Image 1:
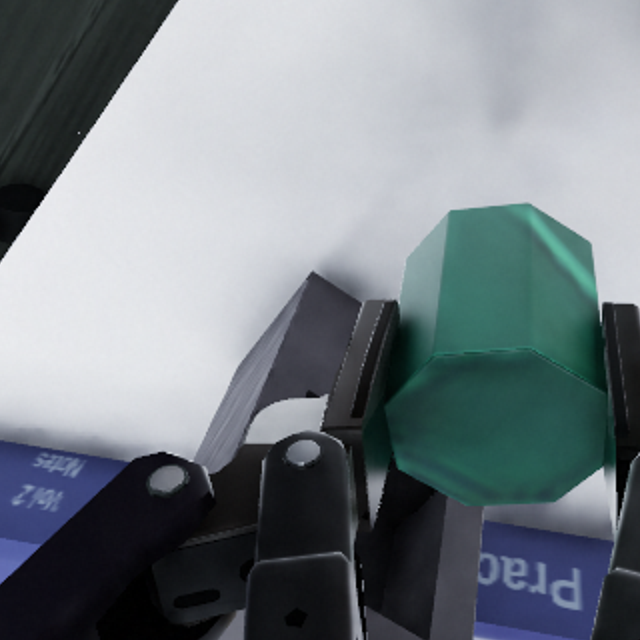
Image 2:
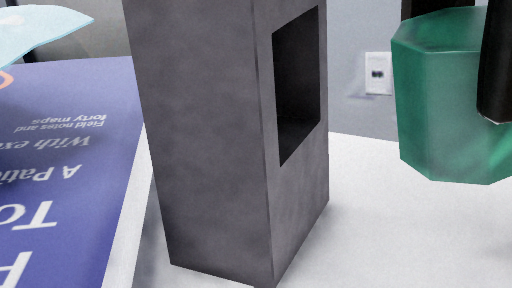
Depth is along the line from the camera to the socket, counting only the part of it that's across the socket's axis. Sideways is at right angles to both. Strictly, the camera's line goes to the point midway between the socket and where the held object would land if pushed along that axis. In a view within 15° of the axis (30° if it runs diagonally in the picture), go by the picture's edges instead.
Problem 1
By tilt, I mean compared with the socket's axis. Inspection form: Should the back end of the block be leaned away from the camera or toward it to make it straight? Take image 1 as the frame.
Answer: The back end should be leaned 4° away from the camera.
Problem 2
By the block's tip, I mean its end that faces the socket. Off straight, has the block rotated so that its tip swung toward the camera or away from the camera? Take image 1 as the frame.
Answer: Away from the camera
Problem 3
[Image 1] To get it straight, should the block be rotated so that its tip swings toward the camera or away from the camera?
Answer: Toward the camera
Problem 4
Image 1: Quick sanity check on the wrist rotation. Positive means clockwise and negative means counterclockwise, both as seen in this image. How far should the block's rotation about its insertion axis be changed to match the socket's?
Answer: 6°
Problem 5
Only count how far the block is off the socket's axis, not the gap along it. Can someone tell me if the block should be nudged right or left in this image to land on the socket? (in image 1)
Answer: It should be nudged right.
